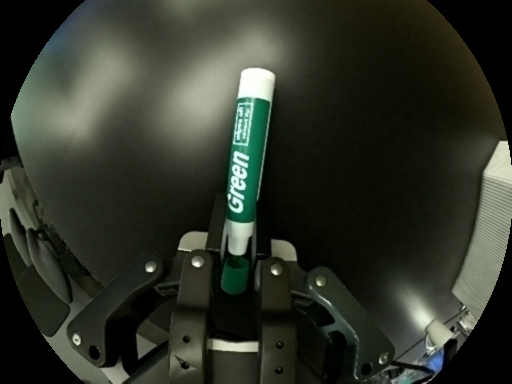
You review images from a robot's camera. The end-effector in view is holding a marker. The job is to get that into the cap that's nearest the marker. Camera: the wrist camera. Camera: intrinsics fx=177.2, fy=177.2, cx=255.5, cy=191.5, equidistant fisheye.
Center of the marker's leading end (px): [236, 259]
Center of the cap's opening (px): [237, 262]
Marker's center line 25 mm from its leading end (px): [239, 225]
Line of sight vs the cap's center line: 52°
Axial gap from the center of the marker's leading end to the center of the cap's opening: 2.7 mm
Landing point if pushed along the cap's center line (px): [236, 262]
